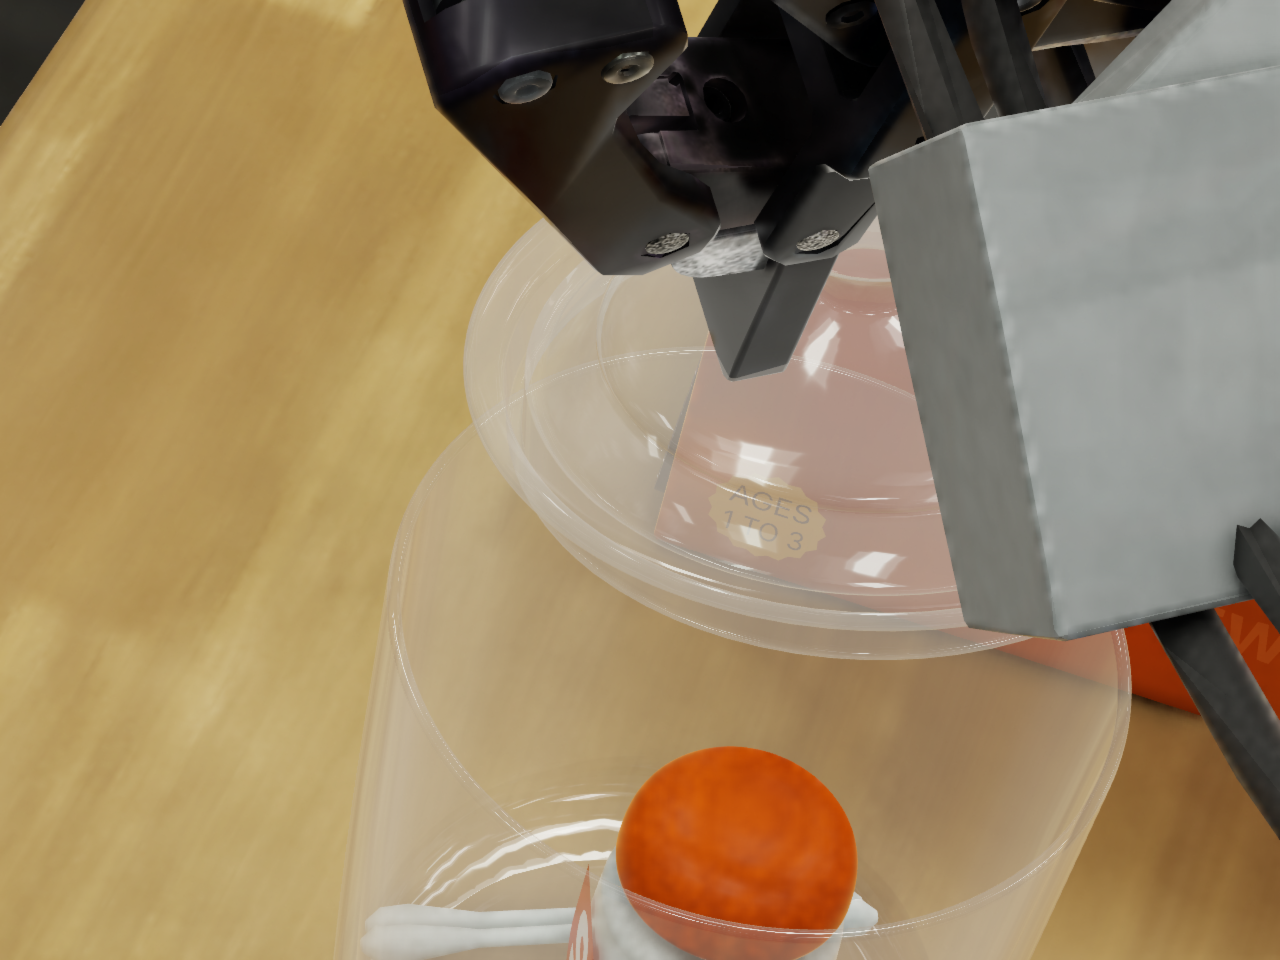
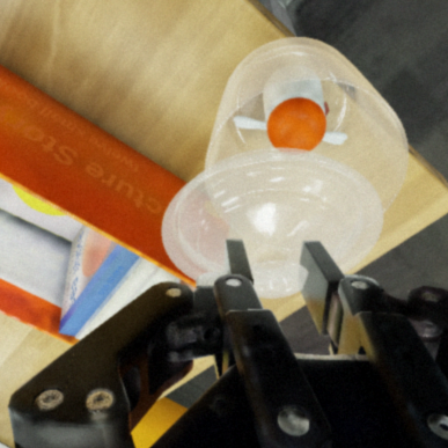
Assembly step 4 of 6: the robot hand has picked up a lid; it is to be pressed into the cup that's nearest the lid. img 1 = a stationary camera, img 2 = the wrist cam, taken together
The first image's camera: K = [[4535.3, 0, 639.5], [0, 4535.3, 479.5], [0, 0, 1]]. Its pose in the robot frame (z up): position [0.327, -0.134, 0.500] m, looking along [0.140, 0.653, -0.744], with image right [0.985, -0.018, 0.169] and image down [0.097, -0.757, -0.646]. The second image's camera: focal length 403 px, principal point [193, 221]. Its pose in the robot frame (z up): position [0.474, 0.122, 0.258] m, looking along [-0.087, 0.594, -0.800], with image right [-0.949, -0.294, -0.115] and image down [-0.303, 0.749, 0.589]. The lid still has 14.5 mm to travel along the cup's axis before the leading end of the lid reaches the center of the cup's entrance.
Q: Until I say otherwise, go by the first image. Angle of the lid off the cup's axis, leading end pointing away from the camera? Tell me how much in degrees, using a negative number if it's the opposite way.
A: -8
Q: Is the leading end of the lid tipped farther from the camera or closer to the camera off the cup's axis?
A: closer
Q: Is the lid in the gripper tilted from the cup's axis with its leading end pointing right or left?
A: right
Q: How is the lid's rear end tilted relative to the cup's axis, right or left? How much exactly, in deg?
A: left, 11°
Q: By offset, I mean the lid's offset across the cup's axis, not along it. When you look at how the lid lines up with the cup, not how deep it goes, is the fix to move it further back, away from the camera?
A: No
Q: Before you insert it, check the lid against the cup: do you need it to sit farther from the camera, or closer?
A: Closer
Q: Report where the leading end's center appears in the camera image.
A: [858, 431]
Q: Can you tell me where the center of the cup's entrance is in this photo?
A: [763, 627]
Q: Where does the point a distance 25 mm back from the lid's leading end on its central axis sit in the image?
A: [869, 261]
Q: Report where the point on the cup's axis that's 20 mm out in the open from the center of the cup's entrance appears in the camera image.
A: [796, 518]
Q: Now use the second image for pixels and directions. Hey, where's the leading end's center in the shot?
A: [266, 220]
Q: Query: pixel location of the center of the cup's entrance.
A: [302, 175]
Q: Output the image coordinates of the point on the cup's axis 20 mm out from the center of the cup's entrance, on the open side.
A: [306, 199]
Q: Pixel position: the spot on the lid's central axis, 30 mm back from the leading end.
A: [273, 275]
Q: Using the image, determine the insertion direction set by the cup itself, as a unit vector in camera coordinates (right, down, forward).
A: [0.12, -0.59, 0.80]
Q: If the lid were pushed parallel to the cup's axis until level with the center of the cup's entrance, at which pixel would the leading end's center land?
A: [265, 202]
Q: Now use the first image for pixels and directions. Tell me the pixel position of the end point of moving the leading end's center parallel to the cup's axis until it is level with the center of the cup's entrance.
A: [834, 509]
